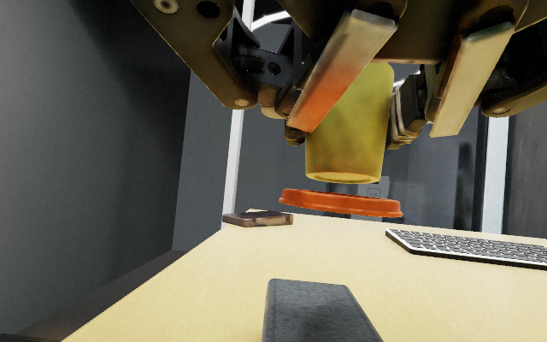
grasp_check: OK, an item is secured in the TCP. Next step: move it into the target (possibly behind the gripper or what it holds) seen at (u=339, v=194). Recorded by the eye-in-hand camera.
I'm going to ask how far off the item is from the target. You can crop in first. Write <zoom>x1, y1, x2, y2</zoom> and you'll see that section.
<zoom>270, 50, 480, 260</zoom>
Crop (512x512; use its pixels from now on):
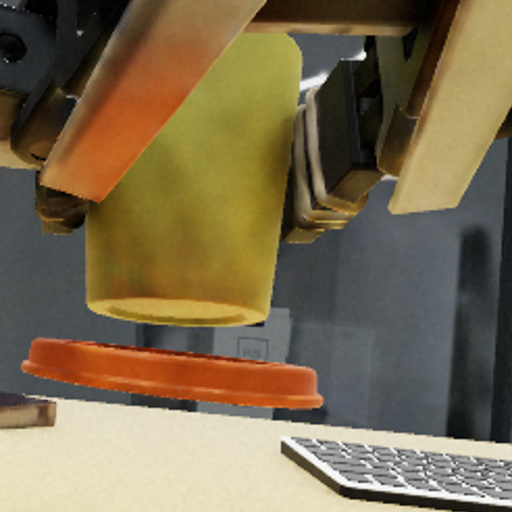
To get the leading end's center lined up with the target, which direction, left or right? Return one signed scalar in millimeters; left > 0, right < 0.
0.3
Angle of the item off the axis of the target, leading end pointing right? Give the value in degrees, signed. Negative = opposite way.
1
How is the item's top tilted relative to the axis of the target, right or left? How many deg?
Left, 1°
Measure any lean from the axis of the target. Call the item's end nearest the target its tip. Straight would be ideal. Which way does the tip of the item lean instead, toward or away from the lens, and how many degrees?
Toward the lens, 7°
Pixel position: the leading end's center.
(175, 314)
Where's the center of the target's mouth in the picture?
(169, 353)
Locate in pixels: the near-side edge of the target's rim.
(169, 356)
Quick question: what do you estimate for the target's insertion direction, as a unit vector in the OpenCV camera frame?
[-0.10, 0.99, -0.03]
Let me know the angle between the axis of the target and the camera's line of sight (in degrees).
89°
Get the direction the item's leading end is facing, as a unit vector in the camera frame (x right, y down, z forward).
[-0.10, 0.98, -0.16]
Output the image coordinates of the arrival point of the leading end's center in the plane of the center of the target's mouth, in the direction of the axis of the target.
(171, 351)
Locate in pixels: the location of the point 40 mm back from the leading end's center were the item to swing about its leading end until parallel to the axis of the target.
(192, 120)
